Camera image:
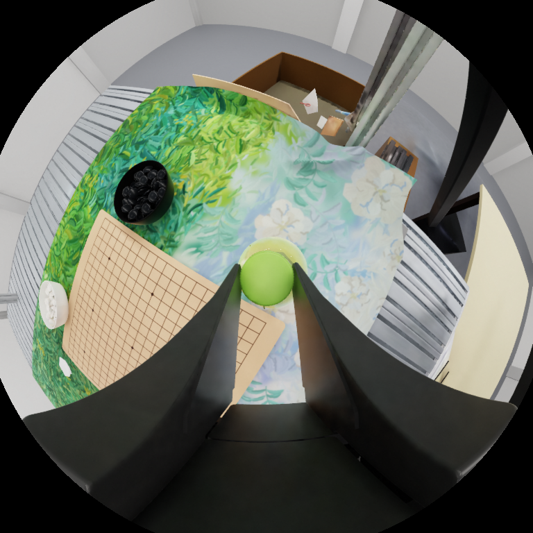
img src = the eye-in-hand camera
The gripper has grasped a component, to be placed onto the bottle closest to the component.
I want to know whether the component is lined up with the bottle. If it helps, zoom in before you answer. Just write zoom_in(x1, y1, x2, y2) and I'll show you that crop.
zoom_in(210, 230, 310, 330)
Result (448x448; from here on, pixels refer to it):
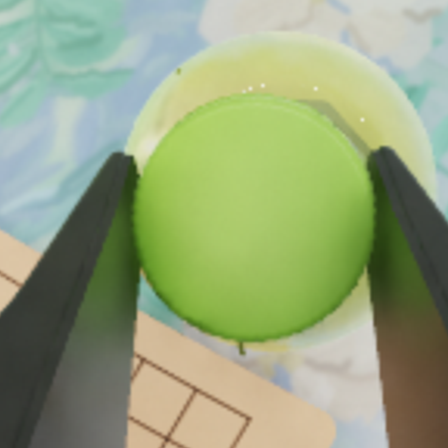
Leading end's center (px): [253, 211]
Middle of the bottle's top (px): [288, 185]
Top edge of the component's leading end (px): [253, 92]
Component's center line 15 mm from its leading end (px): [254, 220]
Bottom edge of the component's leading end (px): [253, 328]
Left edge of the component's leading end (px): [135, 211]
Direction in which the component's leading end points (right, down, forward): [-0.01, -0.02, 1.00]
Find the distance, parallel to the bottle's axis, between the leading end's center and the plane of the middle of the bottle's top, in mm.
Hard to tell from nearly end-on: about 0 to 9 mm. A look from the side would help.
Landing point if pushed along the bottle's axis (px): [253, 211]
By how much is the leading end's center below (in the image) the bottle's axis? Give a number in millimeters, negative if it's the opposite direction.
+3.7
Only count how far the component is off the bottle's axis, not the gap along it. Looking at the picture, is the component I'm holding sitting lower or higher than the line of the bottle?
lower
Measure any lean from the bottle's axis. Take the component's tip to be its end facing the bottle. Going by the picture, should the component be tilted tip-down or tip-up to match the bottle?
tip-down
